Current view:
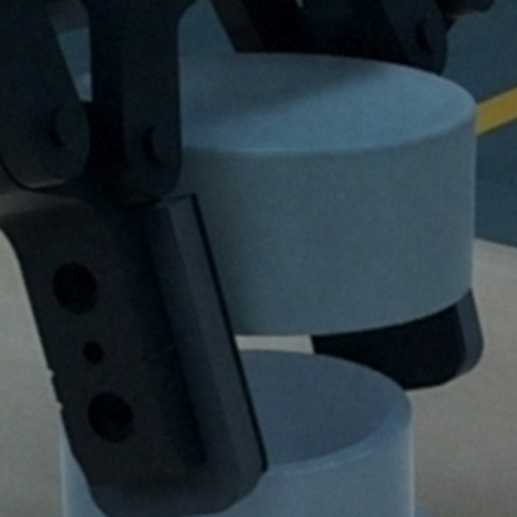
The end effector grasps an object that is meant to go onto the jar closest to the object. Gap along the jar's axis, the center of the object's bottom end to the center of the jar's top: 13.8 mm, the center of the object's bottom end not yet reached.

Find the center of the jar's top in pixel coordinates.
[235, 409]

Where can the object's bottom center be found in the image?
[260, 276]

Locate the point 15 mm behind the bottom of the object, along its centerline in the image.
[261, 160]

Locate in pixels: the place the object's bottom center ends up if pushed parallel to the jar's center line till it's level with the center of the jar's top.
[263, 378]

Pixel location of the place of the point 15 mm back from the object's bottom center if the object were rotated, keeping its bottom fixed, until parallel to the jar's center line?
[257, 162]

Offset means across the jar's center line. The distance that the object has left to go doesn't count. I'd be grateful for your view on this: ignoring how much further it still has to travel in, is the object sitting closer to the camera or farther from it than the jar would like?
farther

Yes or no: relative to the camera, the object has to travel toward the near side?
Yes

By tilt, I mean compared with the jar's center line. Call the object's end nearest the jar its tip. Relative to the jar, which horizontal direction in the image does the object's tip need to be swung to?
Right

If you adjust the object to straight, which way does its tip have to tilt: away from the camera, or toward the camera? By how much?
Away from the camera, 4 degrees

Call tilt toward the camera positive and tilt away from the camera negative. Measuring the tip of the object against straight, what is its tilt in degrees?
+4°
